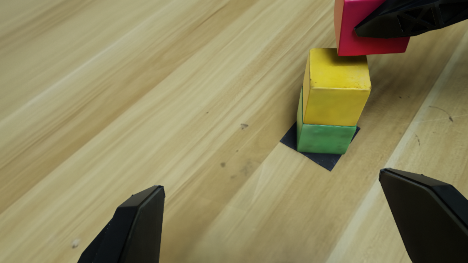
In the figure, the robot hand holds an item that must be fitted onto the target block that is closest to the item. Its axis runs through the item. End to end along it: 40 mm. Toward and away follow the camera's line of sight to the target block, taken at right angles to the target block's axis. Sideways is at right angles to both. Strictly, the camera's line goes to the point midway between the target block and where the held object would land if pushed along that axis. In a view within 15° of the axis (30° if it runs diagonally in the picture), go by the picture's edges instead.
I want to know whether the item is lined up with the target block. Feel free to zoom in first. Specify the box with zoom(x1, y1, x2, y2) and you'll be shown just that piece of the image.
zoom(280, 0, 460, 180)
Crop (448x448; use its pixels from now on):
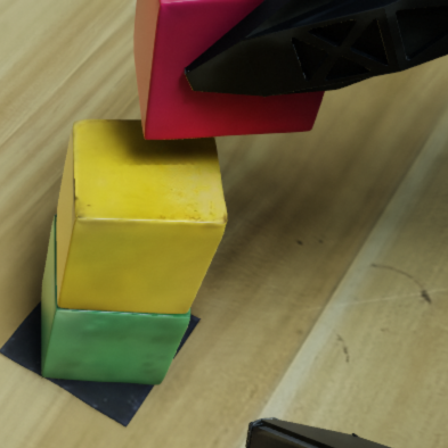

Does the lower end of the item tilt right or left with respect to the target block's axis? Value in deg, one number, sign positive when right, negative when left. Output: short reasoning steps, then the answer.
Lower end at [215, 86]
20 mm back along its center line: [228, 19]
If it were straight, that would be at [239, 19]
The difference has a component of 9.9 px left
At about 4.35 px/mm, that's 9.9 / 4.35 = 2.3 mm
Its top leans asin(2.3 / 20) = 7° that way, so its lower end points right
Answer: 7

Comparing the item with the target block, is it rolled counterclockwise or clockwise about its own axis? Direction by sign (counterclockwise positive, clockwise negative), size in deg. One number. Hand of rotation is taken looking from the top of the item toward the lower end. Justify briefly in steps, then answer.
Across its lower end, its midline runs from [137, 92] to [296, 81]
Matched to the target block, that would run from [137, 92] to [296, 81]
So it's rolled about 0°
Answer: 0

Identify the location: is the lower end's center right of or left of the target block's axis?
right

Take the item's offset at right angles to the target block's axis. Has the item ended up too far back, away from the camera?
Yes

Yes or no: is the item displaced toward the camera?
No
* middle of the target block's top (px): [146, 167]
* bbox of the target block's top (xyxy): [70, 116, 232, 224]
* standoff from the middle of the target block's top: 12.9 mm
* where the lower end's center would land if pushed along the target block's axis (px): [202, 125]
